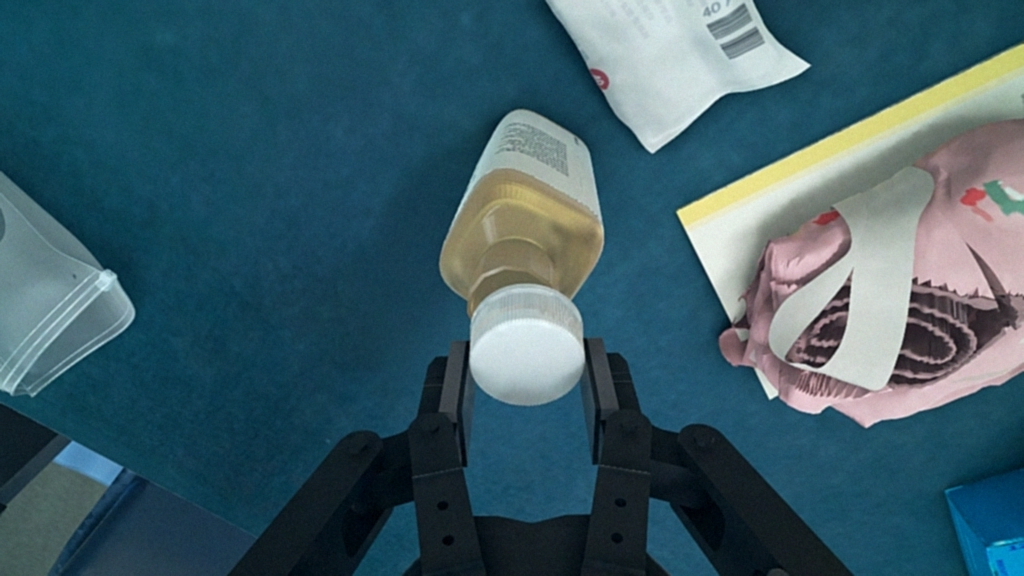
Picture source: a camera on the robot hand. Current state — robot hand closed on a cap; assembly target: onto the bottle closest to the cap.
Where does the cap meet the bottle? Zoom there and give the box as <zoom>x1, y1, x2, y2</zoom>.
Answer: <zoom>430, 230, 670, 470</zoom>
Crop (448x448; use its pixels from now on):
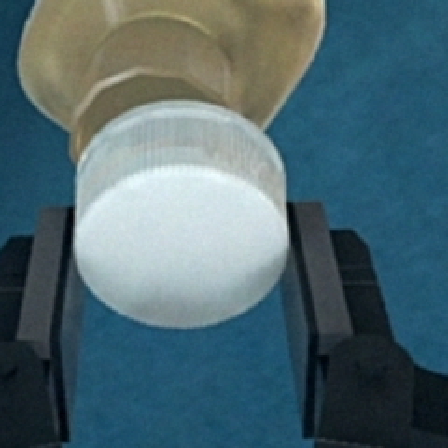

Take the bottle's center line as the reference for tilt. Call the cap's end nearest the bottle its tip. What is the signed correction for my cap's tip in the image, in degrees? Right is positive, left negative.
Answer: 4.0°

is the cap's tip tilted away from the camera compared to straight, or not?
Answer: no

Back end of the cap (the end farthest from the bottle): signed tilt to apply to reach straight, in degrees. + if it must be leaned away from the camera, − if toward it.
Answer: -5.0°

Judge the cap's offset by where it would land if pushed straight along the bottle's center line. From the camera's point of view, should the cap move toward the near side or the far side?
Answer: Toward the near side.

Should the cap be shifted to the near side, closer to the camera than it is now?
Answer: Yes

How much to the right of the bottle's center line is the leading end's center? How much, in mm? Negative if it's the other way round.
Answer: 5

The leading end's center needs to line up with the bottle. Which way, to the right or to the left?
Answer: left

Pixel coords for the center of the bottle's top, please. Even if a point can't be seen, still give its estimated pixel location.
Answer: (154, 144)

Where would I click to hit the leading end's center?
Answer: (179, 186)

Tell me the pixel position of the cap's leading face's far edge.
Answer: (169, 264)

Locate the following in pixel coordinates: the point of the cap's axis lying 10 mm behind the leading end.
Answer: (180, 222)

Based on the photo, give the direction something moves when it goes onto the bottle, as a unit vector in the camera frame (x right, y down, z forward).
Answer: [0.07, -0.48, 0.88]

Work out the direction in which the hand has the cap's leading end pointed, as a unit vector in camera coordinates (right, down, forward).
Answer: [0.01, -0.56, 0.83]

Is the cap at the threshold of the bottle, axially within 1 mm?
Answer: no

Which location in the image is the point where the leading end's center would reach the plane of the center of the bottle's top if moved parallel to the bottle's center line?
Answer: (181, 164)
